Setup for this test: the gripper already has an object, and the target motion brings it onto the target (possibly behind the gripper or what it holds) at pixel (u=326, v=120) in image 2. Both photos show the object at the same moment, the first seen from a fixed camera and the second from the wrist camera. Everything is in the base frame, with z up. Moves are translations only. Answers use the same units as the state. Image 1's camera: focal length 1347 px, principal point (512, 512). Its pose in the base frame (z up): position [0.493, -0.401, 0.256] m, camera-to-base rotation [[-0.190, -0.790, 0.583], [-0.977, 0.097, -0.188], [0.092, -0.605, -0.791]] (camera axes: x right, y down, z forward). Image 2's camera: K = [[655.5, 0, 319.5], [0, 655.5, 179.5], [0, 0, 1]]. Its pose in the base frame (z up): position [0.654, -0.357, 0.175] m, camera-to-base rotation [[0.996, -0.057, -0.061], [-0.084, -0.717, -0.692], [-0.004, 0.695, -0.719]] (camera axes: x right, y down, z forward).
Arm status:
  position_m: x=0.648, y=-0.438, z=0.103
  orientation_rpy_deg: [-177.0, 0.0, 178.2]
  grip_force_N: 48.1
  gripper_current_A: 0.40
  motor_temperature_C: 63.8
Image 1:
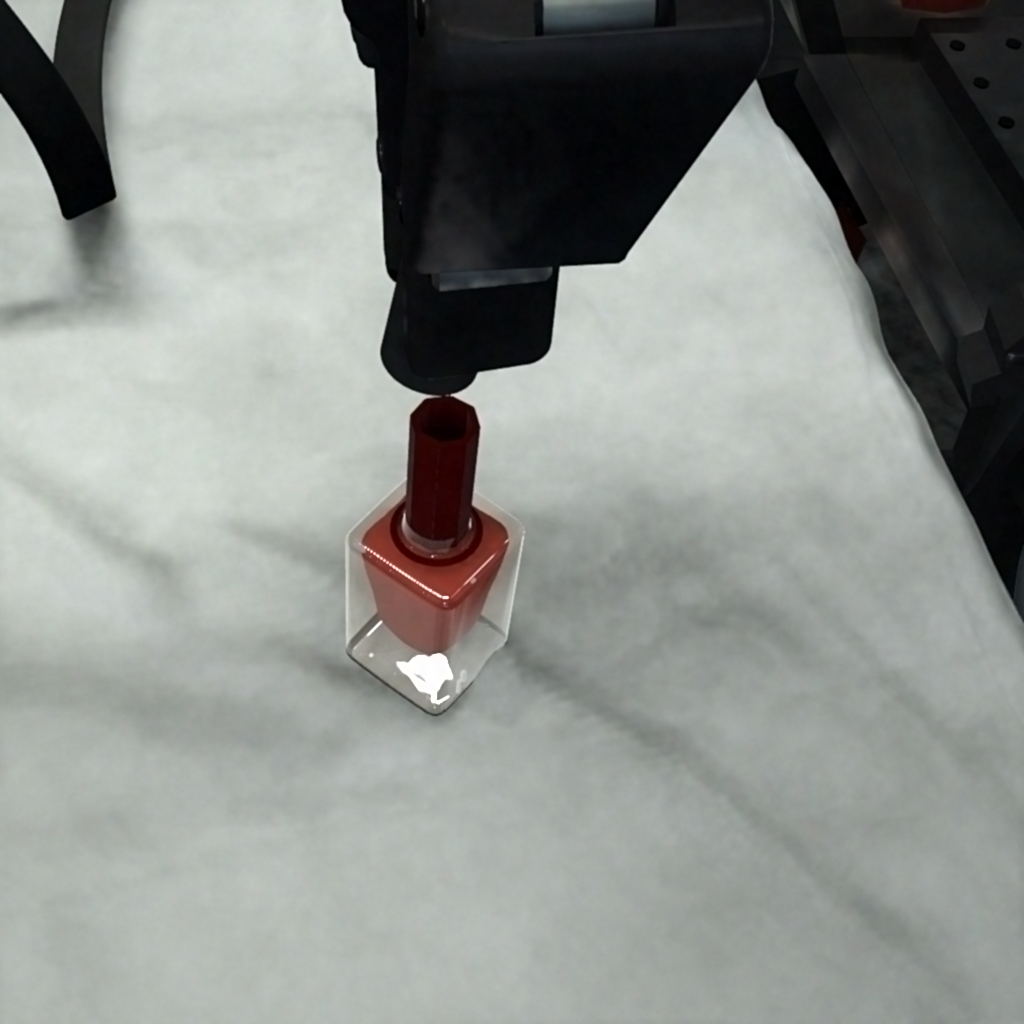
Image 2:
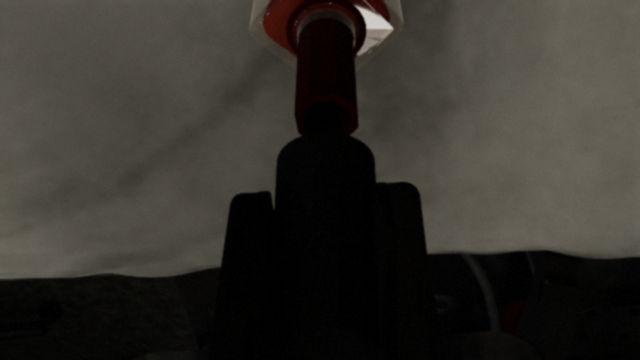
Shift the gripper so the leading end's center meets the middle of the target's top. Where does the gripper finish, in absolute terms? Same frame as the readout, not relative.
x=0.648, y=-0.442, z=0.087
